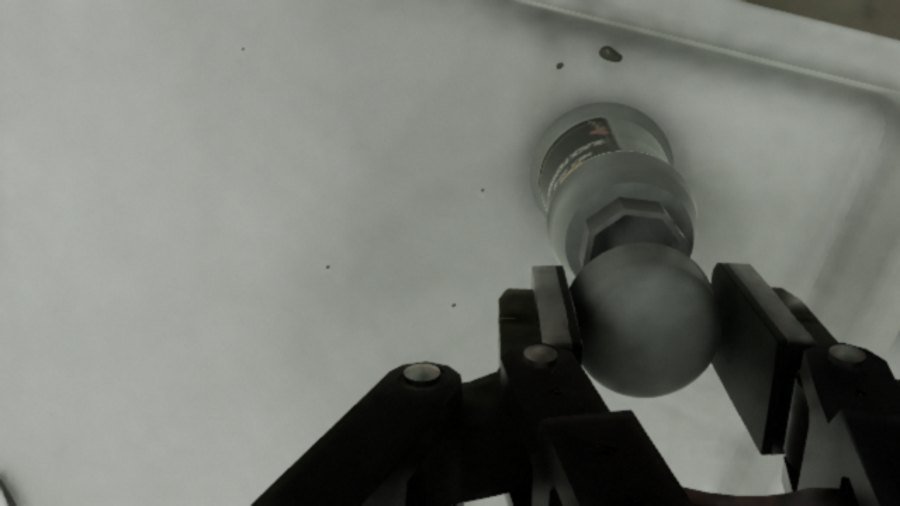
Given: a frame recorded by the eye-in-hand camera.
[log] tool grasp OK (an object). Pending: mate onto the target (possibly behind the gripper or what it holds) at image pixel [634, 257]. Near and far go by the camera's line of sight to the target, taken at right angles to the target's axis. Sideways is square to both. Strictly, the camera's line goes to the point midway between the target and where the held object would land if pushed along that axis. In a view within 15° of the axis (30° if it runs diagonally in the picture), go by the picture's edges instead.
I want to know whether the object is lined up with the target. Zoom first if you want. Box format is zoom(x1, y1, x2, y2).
zoom(450, 140, 770, 460)
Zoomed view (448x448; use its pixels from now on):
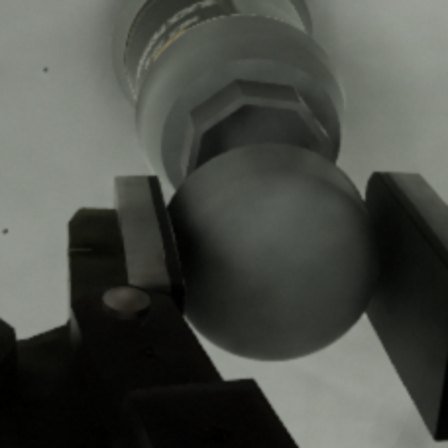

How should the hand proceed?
Swing the object's back end 2.7° left and 3.8° to the far side, pivoting on its leading end. Move the object 4 mm right. Then guide it straight on.
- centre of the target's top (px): (258, 163)
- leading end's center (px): (263, 243)
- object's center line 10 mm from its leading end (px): (276, 272)
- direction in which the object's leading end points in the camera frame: [0.04, -0.32, 0.95]
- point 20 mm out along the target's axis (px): (279, 216)

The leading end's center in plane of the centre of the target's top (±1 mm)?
no
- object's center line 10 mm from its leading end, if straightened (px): (275, 277)
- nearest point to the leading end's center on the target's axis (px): (286, 233)
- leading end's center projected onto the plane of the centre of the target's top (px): (238, 173)
